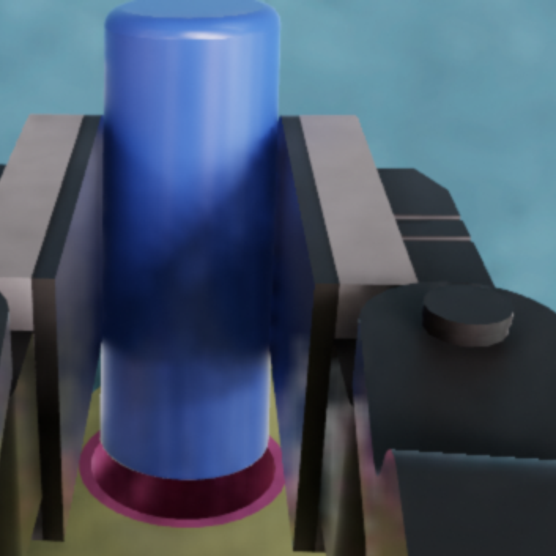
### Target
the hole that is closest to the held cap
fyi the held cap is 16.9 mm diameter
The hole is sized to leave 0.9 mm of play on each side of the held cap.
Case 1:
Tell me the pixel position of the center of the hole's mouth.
(182, 463)
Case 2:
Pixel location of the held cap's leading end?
(183, 438)
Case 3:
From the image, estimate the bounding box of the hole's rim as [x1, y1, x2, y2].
[91, 414, 274, 519]
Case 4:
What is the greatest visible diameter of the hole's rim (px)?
183 px
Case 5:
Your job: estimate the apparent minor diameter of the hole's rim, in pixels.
104 px
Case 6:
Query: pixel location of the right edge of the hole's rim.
(275, 465)
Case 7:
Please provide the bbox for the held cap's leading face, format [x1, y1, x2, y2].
[100, 400, 268, 481]
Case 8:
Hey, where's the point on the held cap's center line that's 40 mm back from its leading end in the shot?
(191, 39)
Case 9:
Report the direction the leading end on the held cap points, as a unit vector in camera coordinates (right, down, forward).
[0.03, 0.91, 0.41]
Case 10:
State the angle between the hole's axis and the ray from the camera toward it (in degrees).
55.1 deg
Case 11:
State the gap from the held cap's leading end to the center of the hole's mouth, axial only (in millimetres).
3.3 mm
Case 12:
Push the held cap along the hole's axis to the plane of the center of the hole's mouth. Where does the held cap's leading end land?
(183, 465)
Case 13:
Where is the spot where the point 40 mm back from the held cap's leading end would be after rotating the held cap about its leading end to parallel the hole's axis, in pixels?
(189, 48)
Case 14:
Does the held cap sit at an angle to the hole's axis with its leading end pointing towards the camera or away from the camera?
towards
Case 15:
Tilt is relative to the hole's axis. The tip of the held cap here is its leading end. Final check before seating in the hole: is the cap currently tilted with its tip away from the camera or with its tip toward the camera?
It is tilted with its tip 4.9° toward the camera.
